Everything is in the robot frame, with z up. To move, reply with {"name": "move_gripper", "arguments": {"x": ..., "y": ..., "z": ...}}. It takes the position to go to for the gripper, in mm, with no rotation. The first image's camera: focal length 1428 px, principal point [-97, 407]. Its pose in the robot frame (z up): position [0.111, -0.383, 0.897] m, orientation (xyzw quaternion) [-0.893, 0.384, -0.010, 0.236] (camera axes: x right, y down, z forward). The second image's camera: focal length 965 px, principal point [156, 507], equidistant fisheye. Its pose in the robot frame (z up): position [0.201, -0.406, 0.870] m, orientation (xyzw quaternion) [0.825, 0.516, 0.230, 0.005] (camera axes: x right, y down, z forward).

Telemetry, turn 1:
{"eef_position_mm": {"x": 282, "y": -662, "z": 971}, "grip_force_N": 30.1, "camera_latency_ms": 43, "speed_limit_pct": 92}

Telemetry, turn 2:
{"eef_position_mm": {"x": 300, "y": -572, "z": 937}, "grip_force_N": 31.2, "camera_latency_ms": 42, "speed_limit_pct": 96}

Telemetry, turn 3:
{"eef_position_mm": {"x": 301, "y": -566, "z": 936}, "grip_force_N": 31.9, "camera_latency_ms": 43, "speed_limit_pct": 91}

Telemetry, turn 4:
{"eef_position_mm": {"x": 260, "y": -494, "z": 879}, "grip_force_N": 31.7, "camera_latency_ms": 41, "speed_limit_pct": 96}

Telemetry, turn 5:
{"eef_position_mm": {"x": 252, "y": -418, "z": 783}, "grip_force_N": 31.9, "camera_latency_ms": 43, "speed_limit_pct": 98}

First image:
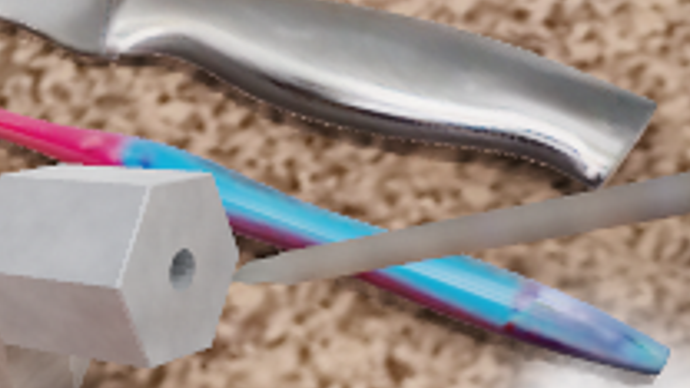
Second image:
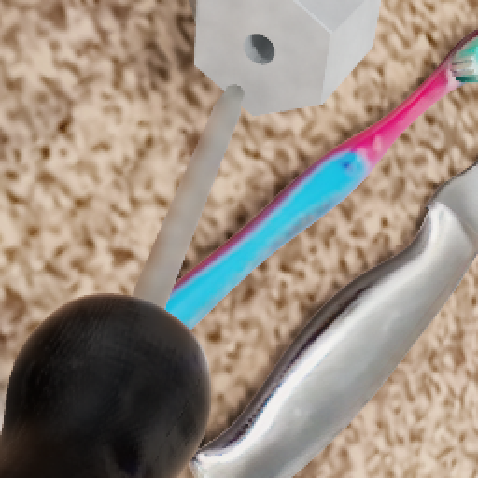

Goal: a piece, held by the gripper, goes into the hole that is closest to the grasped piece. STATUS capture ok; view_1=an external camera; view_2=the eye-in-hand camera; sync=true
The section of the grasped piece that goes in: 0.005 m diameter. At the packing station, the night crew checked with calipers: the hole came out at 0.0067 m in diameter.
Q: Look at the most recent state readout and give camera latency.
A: 43 ms
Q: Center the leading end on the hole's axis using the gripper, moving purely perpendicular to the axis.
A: {"name": "move_gripper", "arguments": {"x": 248, "y": -416, "z": 789}}
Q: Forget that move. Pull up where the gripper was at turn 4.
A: {"x": 260, "y": -494, "z": 879}
